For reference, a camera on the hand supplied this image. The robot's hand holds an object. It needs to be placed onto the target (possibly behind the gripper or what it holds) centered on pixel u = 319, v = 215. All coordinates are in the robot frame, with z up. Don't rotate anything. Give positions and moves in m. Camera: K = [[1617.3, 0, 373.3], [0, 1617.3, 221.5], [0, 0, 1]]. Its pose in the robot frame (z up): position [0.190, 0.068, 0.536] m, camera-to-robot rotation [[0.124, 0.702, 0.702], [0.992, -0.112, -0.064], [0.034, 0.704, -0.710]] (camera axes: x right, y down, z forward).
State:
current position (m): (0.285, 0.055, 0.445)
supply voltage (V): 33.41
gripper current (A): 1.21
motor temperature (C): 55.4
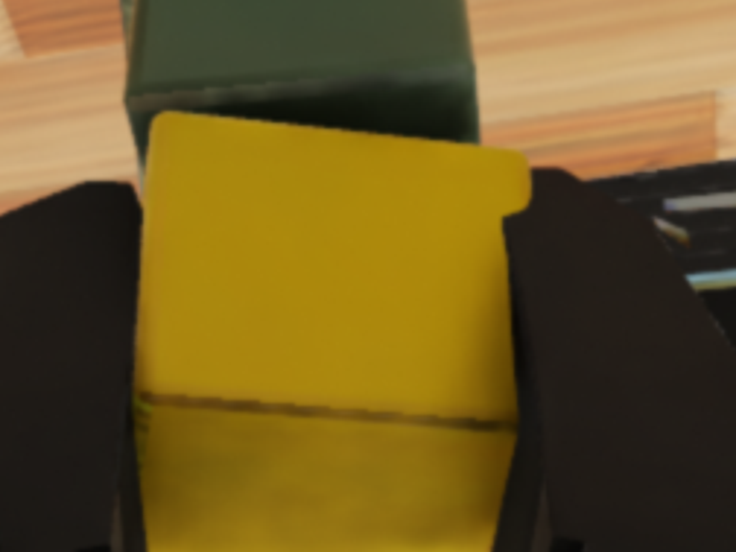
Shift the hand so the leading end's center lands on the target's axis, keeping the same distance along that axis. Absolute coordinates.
(0.285, 0.055, 0.445)
